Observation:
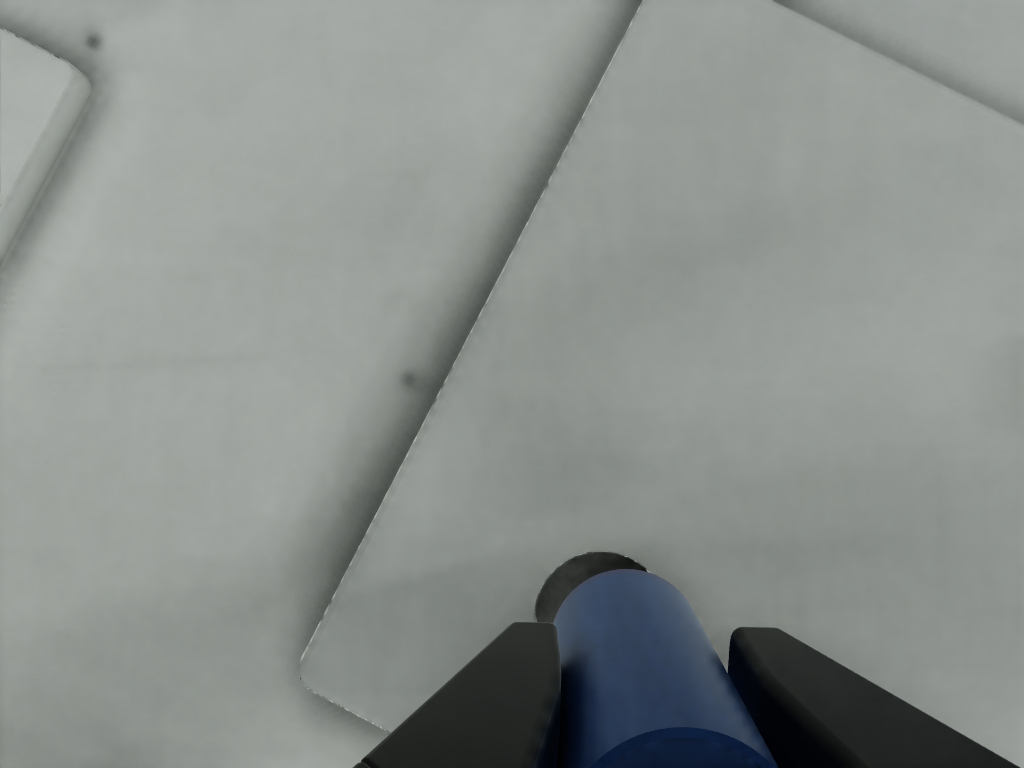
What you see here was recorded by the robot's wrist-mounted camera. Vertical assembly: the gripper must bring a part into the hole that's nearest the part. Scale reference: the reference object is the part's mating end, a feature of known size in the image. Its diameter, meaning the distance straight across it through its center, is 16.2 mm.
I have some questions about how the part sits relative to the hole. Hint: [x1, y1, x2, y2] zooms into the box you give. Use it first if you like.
[370, 368, 770, 768]
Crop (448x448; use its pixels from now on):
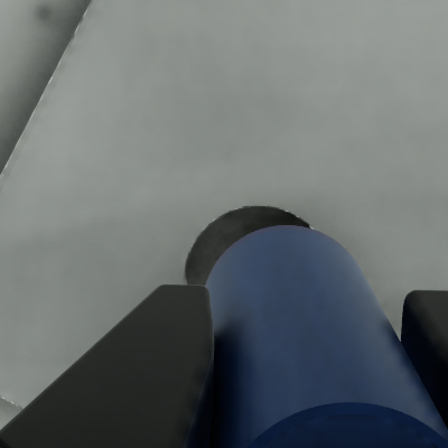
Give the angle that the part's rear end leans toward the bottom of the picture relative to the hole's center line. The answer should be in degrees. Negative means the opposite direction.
+6
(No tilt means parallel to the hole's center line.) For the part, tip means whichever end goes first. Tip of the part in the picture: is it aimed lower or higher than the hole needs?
higher
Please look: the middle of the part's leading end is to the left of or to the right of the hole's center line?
right
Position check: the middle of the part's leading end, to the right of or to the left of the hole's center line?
right
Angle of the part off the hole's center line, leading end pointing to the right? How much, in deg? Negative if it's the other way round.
-1
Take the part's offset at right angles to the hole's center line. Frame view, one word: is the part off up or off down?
up
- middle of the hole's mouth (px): [259, 281]
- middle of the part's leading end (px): [285, 306]
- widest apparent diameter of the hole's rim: 151 px
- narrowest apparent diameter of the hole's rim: 149 px
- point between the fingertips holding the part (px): [286, 351]
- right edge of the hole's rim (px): [334, 281]
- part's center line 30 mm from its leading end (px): [322, 417]
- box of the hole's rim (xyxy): [184, 206, 334, 357]
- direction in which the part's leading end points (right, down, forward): [0.01, -0.06, 1.00]
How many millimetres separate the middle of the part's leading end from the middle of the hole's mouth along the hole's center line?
Unclear from nearly end-on: roughly 14 to 30 mm. A side view would settle it.
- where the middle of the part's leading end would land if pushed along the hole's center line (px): [271, 274]
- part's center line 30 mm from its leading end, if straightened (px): [315, 373]
